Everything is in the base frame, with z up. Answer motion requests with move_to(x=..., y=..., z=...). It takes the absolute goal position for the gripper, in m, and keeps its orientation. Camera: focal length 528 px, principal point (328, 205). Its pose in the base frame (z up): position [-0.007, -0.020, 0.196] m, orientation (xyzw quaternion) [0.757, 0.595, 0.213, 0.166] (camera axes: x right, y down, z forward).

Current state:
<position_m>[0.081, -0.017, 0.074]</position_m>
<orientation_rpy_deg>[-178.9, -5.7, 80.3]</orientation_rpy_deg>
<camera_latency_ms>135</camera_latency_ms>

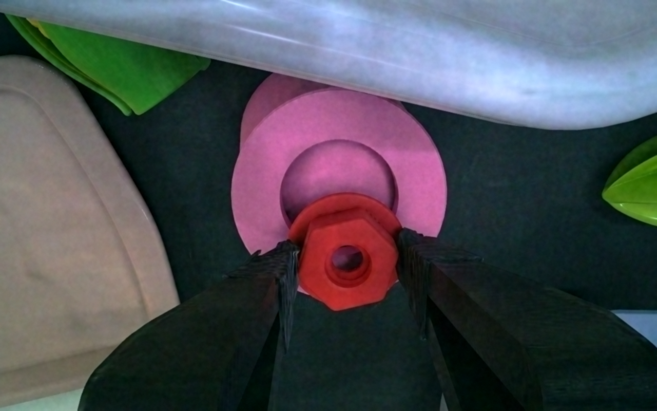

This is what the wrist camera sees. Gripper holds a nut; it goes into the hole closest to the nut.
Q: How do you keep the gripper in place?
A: move_to(x=0.081, y=-0.017, z=0.074)
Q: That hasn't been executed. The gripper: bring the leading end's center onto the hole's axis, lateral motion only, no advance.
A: move_to(x=0.068, y=-0.016, z=0.070)
